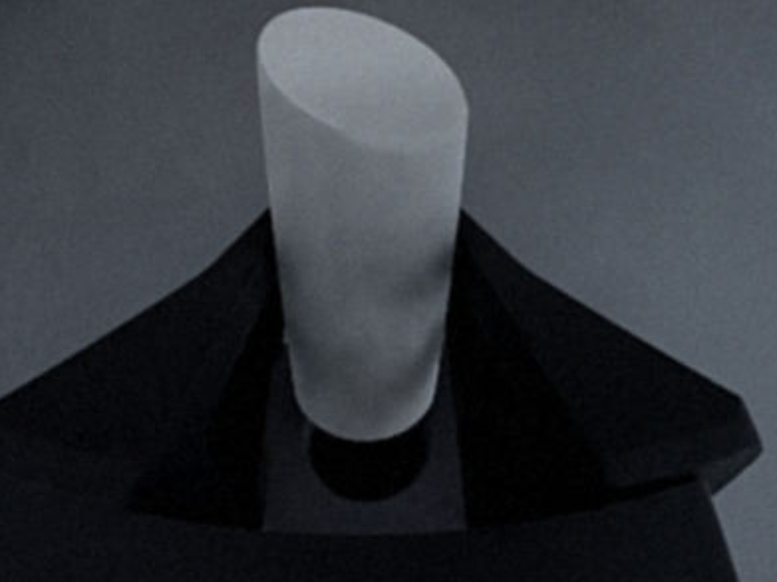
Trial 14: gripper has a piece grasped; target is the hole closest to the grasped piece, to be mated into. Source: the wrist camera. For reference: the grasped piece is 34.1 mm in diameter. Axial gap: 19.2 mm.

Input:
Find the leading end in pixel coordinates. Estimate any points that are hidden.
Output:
[364, 385]
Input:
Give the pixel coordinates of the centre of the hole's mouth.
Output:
[366, 440]
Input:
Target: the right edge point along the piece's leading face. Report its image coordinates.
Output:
[434, 383]
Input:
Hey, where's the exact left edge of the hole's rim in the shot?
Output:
[301, 440]
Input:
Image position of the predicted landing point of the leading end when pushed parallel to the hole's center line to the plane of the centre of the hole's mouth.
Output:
[365, 399]
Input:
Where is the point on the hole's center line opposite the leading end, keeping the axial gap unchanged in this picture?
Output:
[366, 432]
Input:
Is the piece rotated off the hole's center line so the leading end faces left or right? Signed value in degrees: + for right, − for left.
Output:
-0.7
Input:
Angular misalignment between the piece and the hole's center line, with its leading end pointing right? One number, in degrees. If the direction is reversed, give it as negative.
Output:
-0.7
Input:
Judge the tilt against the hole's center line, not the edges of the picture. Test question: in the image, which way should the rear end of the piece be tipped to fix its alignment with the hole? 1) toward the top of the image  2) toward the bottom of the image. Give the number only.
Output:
2
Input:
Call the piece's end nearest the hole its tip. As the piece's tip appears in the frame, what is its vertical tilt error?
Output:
Tip tilted down
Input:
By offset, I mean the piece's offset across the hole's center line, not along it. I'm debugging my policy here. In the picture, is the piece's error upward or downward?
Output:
Upward
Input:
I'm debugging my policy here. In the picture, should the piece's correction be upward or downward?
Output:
Downward
